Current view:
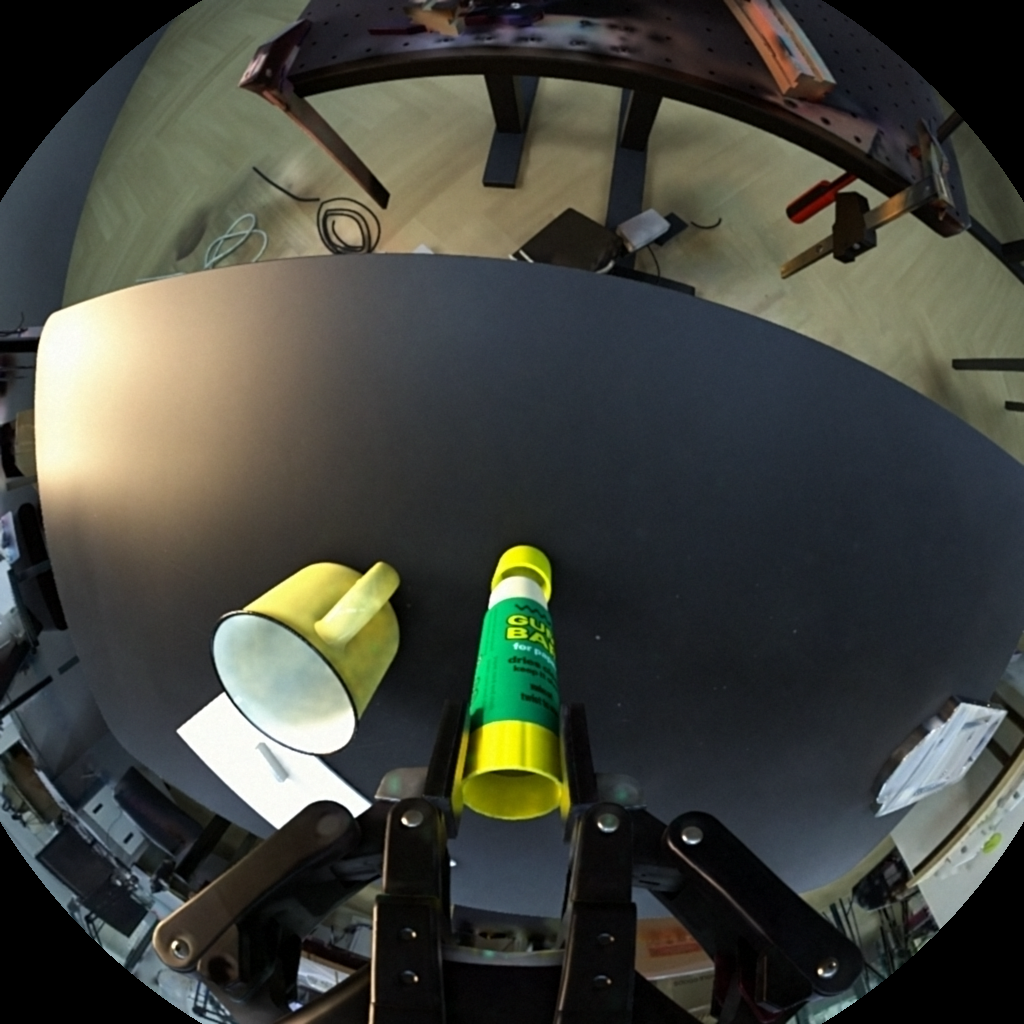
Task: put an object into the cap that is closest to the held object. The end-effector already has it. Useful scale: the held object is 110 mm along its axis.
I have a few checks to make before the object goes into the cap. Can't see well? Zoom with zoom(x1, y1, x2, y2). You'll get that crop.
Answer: zoom(410, 540, 630, 760)
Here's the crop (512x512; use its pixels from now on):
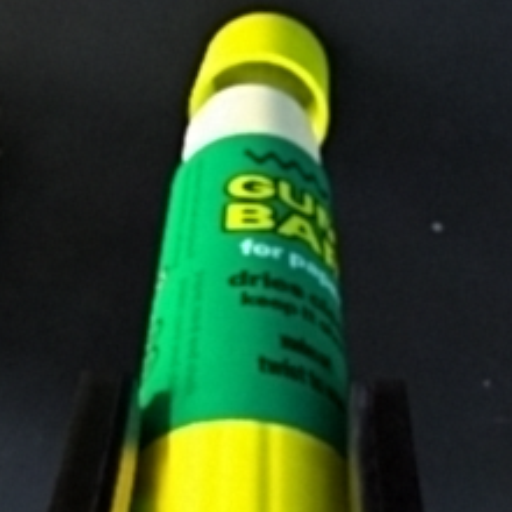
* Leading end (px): [252, 135]
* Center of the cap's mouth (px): [258, 117]
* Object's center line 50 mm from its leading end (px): [247, 287]
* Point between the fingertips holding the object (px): [242, 428]
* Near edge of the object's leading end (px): [262, 84]
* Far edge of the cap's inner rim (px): [248, 171]
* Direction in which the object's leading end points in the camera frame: [0.03, -0.32, 0.95]
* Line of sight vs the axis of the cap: 26°
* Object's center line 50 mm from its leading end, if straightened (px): [227, 268]

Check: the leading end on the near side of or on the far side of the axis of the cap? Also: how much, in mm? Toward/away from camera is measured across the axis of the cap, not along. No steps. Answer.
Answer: Near side, 1.5 mm

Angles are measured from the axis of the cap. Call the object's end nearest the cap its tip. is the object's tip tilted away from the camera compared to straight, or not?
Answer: no

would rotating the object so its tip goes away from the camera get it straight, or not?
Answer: yes

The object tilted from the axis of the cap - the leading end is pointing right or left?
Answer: Left

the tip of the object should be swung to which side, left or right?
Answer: right
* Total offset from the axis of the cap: 1.6 mm
